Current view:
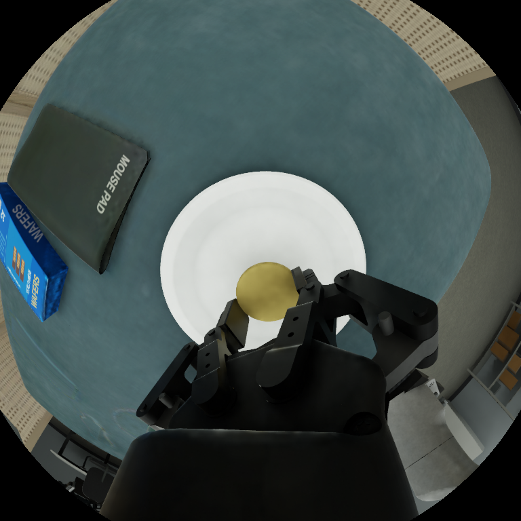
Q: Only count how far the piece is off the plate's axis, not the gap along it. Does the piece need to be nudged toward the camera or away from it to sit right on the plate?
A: Away from it

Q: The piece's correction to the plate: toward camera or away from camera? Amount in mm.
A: Away from camera, 8.5 mm.

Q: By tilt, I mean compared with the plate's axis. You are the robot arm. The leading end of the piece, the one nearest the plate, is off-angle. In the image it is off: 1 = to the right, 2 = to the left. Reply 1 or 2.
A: 1

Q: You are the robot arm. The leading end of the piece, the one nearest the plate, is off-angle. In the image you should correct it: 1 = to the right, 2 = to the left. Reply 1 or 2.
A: 2
